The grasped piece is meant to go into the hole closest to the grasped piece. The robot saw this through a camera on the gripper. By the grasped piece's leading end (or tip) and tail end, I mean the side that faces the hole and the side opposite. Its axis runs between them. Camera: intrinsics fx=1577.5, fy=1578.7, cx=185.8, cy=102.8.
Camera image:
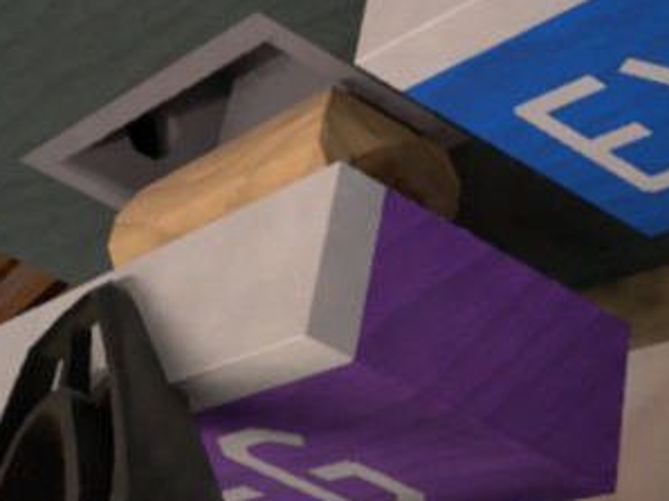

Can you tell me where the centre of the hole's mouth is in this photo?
[227, 149]
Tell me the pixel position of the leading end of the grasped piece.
[283, 171]
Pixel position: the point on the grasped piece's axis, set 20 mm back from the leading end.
[246, 336]
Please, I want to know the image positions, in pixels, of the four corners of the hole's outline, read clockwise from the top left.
[61, 163], [264, 43], [418, 132], [197, 233]
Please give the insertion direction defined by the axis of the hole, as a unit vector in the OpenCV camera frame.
[0.22, -0.84, 0.49]
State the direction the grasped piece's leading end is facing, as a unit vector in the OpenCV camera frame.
[0.22, -0.83, 0.51]
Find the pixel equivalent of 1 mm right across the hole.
8.9
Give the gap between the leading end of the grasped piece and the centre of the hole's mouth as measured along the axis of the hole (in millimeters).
2.2
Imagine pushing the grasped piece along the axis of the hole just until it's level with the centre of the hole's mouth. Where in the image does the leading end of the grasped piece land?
[287, 154]
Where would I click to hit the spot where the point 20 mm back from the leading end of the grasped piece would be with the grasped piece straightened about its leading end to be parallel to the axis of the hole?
[246, 338]
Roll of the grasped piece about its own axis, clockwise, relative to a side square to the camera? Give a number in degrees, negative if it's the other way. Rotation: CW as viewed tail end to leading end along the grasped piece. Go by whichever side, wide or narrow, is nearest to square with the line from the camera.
31
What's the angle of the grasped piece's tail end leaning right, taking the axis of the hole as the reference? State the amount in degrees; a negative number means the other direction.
0
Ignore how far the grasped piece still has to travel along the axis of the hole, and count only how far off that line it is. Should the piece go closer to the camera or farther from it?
Farther
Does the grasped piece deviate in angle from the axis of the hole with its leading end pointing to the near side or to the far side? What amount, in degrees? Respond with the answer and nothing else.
1° to the far side
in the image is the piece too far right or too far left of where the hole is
too far right
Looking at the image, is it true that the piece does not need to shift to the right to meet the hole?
Yes
